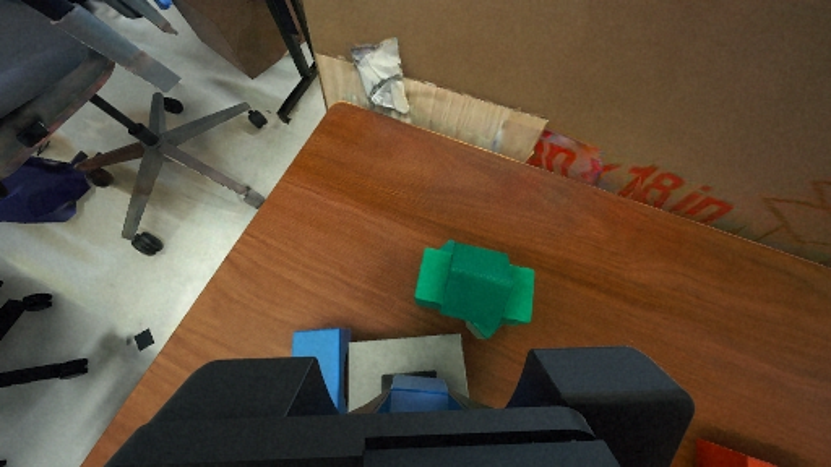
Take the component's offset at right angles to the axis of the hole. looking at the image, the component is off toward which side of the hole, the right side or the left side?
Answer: the right side
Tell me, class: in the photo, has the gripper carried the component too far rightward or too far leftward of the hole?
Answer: It has carried it too far rightward.
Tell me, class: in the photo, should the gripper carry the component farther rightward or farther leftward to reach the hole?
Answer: It should carry it farther leftward.
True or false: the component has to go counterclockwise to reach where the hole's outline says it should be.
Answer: True.
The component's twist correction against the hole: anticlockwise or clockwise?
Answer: The twist correction is anticlockwise.
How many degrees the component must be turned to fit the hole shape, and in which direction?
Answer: 9° counterclockwise
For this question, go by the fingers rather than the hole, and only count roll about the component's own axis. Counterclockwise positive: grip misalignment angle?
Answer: -6°
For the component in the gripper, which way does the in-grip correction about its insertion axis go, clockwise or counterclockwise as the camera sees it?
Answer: counterclockwise
